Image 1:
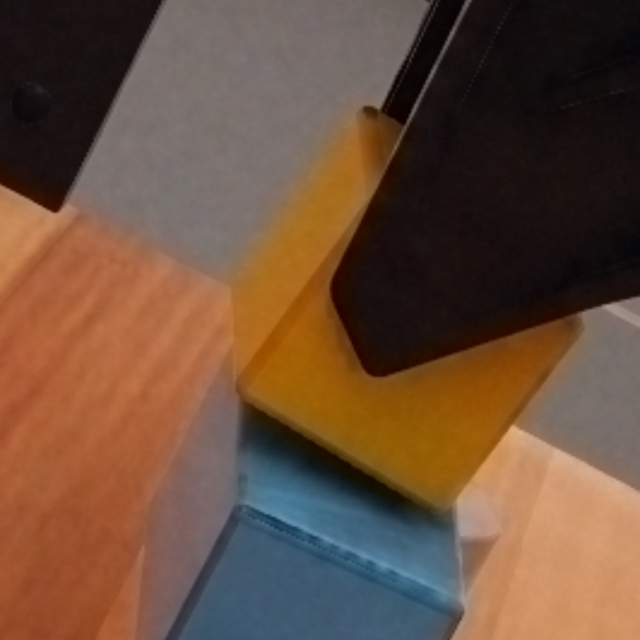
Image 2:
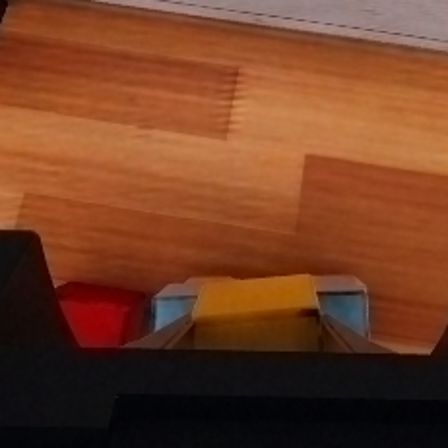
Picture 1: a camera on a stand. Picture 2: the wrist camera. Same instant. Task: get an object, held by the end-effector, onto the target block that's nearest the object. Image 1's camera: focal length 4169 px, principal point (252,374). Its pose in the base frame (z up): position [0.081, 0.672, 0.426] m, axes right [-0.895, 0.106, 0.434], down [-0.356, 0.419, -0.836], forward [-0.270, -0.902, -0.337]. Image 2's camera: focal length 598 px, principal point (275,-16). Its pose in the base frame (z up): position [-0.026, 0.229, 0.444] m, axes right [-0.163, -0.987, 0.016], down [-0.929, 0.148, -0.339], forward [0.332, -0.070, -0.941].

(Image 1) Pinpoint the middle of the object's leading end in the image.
(331,404)

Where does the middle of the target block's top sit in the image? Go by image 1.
(351,454)

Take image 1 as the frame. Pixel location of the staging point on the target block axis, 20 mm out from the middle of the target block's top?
(428,310)

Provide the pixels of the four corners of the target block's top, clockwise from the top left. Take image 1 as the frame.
(245,312), (454,408), (470,611), (235,505)

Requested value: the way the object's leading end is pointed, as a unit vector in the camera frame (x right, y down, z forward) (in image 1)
[-0.56, 0.76, 0.33]

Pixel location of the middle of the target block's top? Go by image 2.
(260,352)

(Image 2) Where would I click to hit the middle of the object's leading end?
(261,335)

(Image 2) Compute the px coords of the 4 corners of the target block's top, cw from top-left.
(150,296), (366,289), (375,411), (146,420)

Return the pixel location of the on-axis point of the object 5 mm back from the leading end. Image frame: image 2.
(261,343)

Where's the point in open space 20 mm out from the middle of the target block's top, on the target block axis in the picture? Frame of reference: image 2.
(259,373)

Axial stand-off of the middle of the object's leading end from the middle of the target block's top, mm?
4.4 mm

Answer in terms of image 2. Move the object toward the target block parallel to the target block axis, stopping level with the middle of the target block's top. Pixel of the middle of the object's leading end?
(261,332)

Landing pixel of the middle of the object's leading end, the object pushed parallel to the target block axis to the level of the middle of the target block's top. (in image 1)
(314,435)

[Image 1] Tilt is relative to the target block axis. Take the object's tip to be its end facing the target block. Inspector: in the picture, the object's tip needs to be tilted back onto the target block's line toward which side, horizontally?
Right

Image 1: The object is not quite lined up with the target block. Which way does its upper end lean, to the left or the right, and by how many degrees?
To the right, 8°

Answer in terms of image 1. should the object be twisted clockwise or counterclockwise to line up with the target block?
clockwise

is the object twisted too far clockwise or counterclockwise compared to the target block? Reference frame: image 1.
counterclockwise
